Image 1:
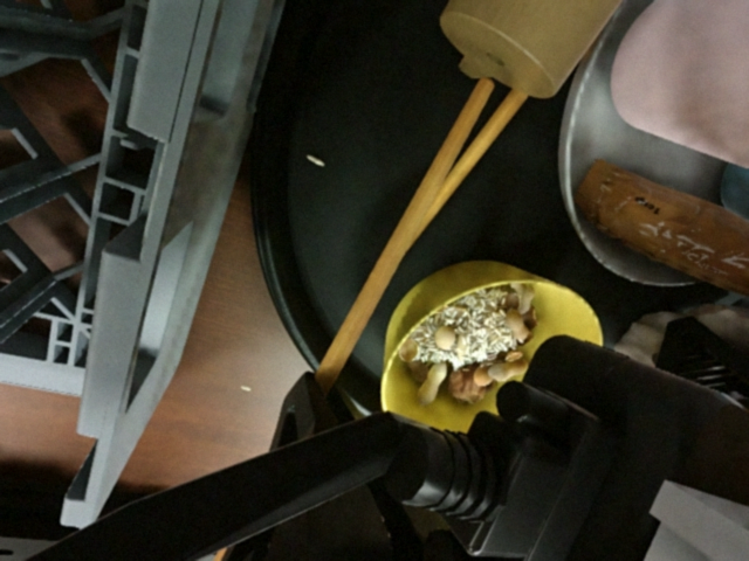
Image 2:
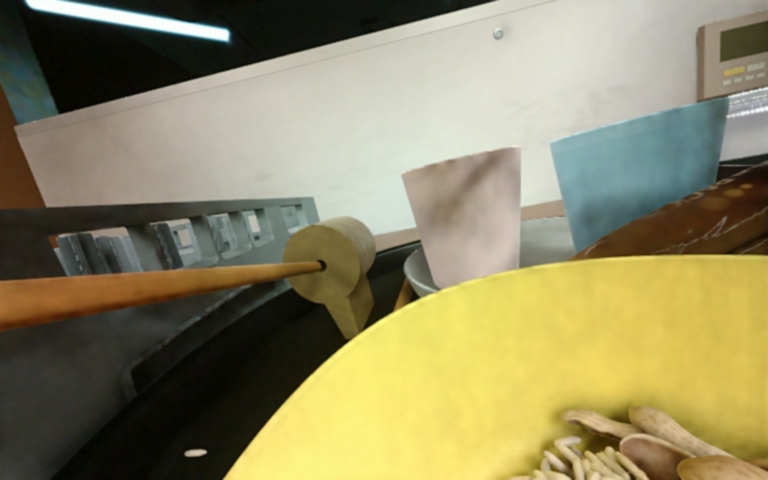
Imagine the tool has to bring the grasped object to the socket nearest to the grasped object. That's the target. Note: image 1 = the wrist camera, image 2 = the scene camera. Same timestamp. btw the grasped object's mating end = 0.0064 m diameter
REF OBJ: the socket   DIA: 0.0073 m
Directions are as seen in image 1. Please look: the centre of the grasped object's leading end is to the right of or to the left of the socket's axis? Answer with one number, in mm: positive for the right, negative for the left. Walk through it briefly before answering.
Leading end at (488, 80), socket at (495, 59)
Gap along the axis ≈ 6.7 mm
Pushed straight in, it lands at (500, 61)
Its miss has a component of 5.4 px to the right
Scale that way ≈ 2.97 px/mm
Offset = 5.4 / 2.97 = 1.8 mm
Answer: 1.8
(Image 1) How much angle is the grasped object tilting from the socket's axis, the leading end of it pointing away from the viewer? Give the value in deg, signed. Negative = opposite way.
14
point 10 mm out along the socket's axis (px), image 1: (477, 87)
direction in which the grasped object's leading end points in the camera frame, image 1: [0.48, -0.87, -0.10]
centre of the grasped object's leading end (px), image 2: (317, 266)
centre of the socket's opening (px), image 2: (320, 265)
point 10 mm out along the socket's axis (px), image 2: (312, 271)
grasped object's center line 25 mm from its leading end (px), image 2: (290, 270)
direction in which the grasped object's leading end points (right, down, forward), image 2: [0.22, 0.04, 0.97]
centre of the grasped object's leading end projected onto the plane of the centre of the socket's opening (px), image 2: (322, 263)
